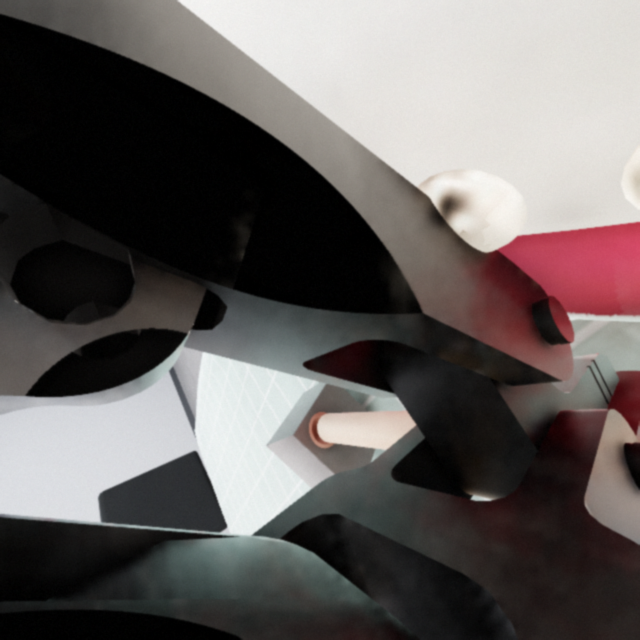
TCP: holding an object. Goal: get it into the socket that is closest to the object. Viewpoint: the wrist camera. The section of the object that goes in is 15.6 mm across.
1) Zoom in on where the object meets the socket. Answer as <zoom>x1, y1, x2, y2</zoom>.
<zoom>270, 360, 390, 480</zoom>
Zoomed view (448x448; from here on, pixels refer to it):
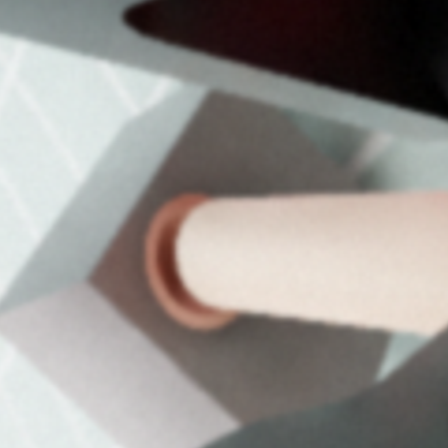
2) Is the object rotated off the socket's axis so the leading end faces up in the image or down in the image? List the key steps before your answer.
Leading end at (210,251)
30 mm back along its center line: (328,256)
If it were straight, that would be at (327,208)
The difference has a component of 45.3 px down in the image
At about 8.0 px/mm, that's 45.3 / 8.0 = 5.7 mm
Its back end leans asin(5.7 / 30) = 11° that way, so its leading end points up in the image
Final answer: Up
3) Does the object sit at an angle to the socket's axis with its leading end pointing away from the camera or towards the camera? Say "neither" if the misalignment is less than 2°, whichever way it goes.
Away
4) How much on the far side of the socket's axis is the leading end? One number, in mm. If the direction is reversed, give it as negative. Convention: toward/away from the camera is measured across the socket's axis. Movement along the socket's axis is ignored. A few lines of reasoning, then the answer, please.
Leading end at (210,251), socket at (200,259)
Gap along the axis ≈ 7.3 mm
Pushed straight in, it lands at (186,260)
Its miss has a component of 13.7 px towards the camera
Scale that way ≈ 5.09 px/mm
Offset = 13.7 / 5.09 = 2.7 mm
Final answer: -2.7
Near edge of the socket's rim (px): (159,274)
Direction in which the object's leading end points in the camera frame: [-0.51, 0.31, 0.80]
